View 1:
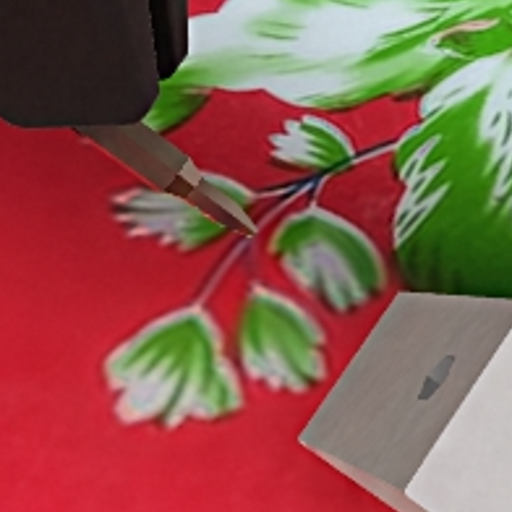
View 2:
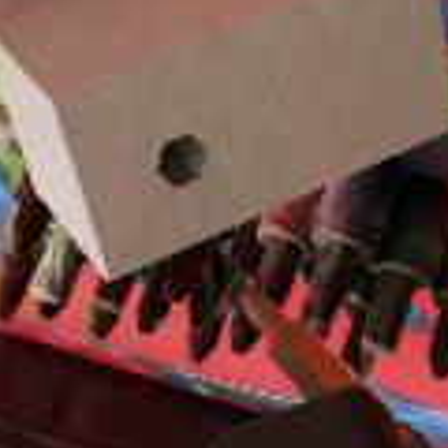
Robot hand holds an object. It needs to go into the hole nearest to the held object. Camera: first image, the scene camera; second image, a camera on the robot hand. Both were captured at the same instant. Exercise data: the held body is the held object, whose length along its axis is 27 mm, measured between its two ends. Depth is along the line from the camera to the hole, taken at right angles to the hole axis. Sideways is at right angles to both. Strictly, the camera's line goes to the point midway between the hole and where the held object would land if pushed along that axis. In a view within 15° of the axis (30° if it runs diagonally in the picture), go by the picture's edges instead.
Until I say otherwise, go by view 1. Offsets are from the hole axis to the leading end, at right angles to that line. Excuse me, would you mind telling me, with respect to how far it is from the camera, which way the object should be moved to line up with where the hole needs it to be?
Farther from the camera
